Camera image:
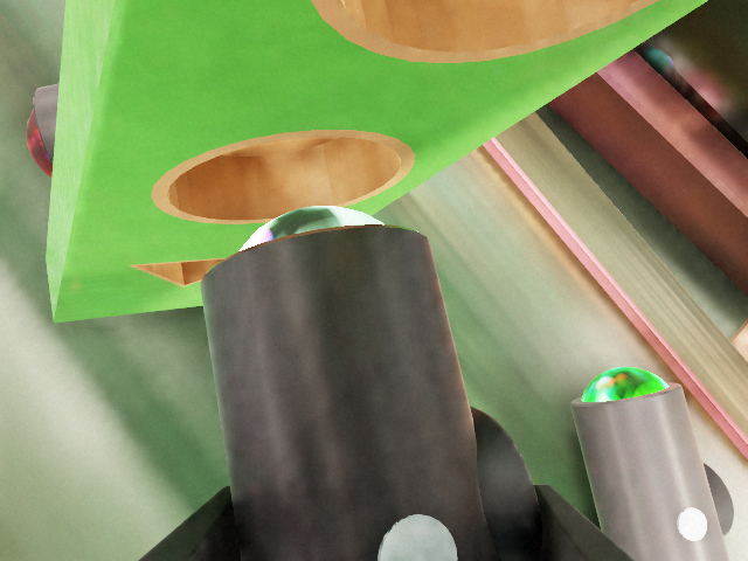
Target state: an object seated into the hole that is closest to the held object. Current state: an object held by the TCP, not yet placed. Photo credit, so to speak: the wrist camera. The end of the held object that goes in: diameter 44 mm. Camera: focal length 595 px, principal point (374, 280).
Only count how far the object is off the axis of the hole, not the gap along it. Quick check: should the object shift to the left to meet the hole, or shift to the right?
It should shift to the left.

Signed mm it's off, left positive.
-2.6 mm

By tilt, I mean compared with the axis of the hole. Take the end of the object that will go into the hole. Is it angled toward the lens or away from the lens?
Away from the lens
